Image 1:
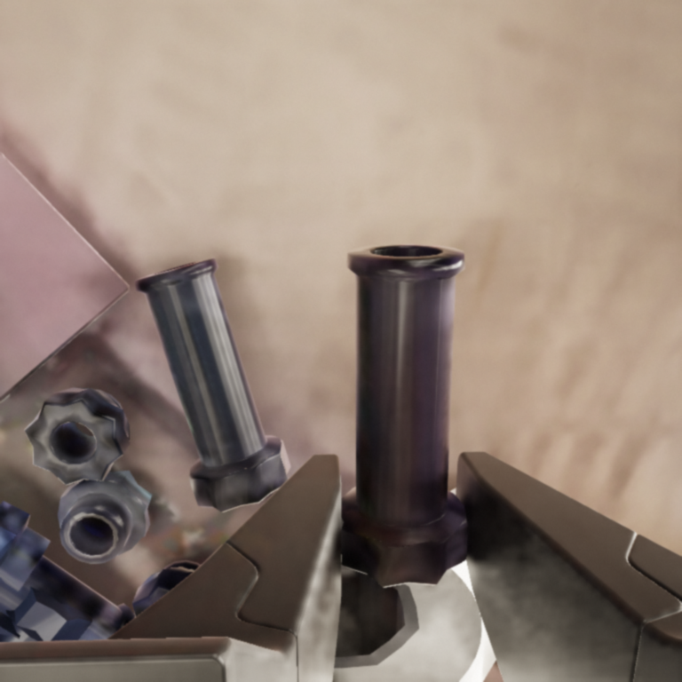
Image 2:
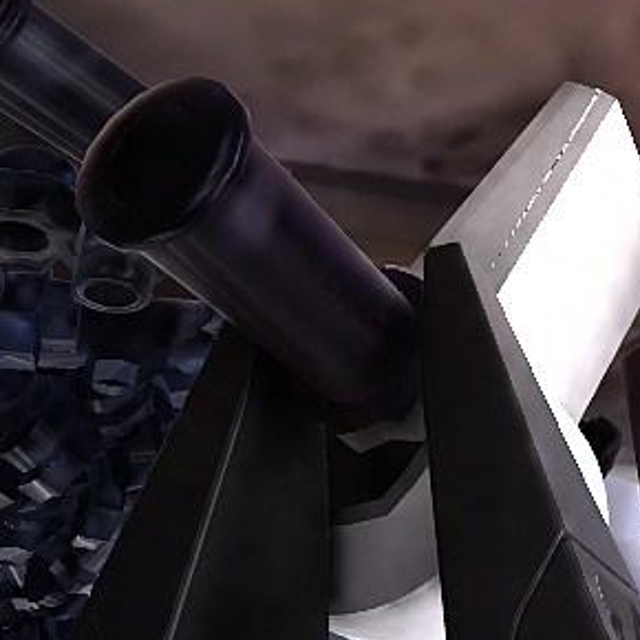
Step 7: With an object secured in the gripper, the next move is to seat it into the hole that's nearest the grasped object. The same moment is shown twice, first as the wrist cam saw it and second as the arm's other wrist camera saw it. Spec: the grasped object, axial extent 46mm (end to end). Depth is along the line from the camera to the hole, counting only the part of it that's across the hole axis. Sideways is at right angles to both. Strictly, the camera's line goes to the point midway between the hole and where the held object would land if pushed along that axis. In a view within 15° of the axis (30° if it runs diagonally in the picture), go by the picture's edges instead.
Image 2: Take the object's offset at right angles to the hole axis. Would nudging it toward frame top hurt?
Yes

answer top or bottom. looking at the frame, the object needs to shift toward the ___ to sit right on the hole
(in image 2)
bottom

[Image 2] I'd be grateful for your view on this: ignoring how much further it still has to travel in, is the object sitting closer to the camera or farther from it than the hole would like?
closer

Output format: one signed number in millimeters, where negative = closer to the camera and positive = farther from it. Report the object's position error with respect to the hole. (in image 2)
-5.8

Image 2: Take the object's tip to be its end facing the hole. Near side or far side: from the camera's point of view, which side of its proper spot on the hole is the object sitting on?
Near side
